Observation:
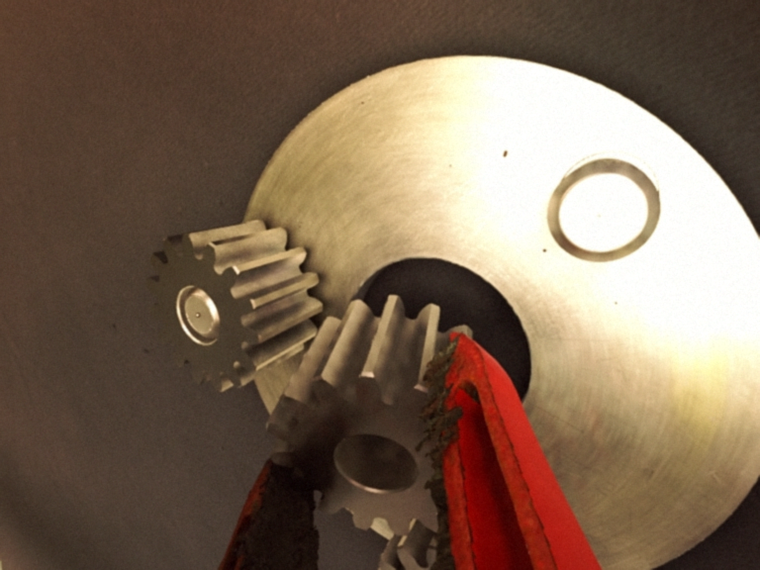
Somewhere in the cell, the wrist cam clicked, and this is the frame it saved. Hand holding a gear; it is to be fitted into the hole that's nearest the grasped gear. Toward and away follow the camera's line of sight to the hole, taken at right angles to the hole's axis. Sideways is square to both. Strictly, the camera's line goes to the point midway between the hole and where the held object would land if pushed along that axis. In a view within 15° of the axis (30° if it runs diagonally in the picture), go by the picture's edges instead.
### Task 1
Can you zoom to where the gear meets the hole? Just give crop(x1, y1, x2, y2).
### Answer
crop(300, 170, 630, 500)
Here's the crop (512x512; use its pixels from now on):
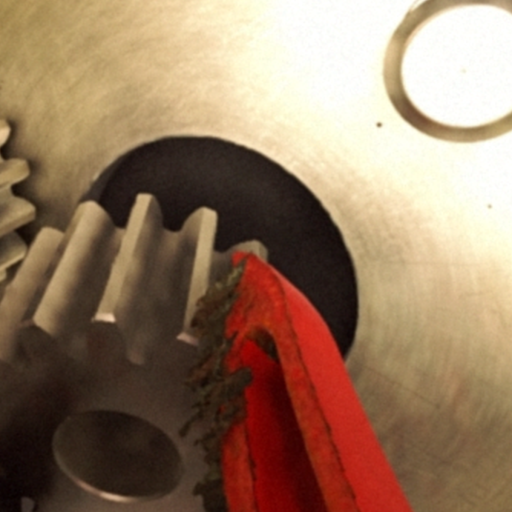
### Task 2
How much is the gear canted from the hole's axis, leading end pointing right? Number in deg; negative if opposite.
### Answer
-20
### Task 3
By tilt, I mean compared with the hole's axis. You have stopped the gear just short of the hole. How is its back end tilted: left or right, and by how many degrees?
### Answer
Right, 20°
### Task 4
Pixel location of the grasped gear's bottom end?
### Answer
(151, 315)
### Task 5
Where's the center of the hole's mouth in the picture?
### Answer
(198, 286)
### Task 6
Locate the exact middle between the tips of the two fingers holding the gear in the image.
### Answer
(124, 412)
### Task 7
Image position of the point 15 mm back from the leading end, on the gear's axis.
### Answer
(133, 391)
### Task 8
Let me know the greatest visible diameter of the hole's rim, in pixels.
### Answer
314
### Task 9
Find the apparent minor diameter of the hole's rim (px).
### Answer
257
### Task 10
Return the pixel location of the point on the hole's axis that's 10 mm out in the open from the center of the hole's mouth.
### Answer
(173, 312)
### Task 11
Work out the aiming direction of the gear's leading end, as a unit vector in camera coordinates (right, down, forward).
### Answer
[0.20, -0.48, 0.86]
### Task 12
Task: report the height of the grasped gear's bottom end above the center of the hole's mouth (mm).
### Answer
13.2
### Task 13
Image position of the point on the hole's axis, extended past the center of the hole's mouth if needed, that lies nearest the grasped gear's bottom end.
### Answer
(164, 321)
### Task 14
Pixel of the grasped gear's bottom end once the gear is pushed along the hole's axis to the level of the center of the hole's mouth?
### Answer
(186, 280)
